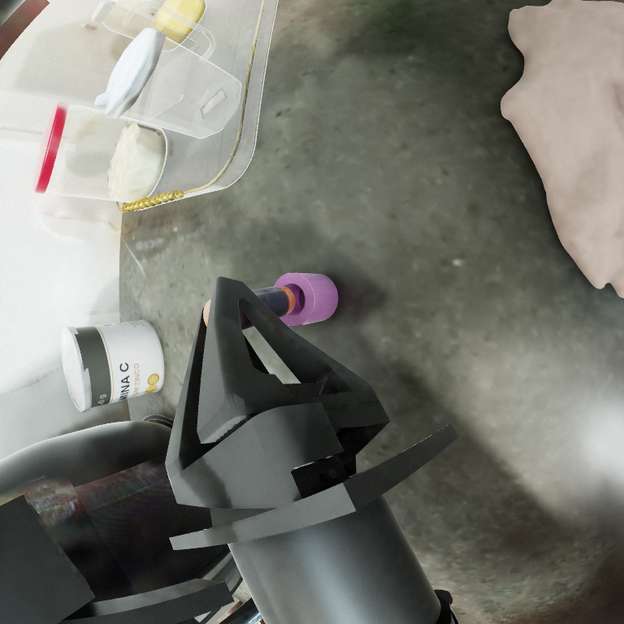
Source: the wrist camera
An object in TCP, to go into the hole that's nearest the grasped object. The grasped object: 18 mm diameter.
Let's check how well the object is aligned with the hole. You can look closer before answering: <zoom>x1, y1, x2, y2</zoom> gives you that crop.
<zoom>220, 230, 340, 350</zoom>
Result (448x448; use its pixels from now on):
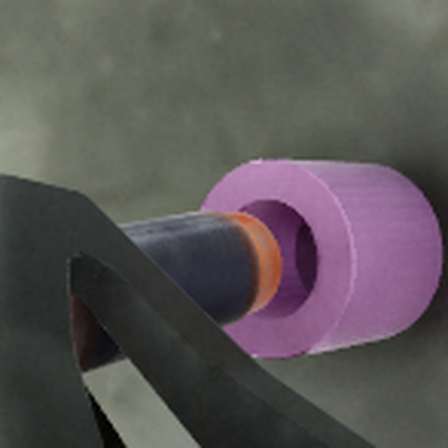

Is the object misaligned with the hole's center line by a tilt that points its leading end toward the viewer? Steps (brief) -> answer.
If it were straight, the object would be seen about 37° from end-on
It's seen about 32° from end-on
Its back end leans 37 - 32 = 5° toward the viewer, so its leading end points away from the viewer
So: No

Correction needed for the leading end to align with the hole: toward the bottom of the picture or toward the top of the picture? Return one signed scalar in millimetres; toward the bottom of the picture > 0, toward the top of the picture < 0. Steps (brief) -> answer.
Leading end at [237, 262], hole at [267, 259]
Gap along the axis ≈ 7.7 mm
Pushed straight in, it lands at [266, 260]
Its miss has a component of 0.3 px toward the bottom of the picture
Scale that way ≈ 6.12 px/mm
Offset = 0.3 / 6.12 = 0.0 mm
So: 0.0

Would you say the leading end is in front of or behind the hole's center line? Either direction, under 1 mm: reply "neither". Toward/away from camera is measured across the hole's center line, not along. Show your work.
Leading end at [237, 262], hole at [267, 259]
Gap along the axis ≈ 7.7 mm
Pushed straight in, it lands at [266, 260]
Its miss has a component of 0.8 px away from the viewer
Scale that way ≈ 4.99 px/mm
Offset = 0.8 / 4.99 = 0.2 mm
So: neither
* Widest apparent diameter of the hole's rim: 122 px
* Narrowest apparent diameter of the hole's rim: 99 px
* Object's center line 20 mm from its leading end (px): [164, 280]
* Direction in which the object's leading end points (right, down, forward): [0.44, -0.16, 0.88]
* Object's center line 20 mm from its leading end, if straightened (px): [153, 269]
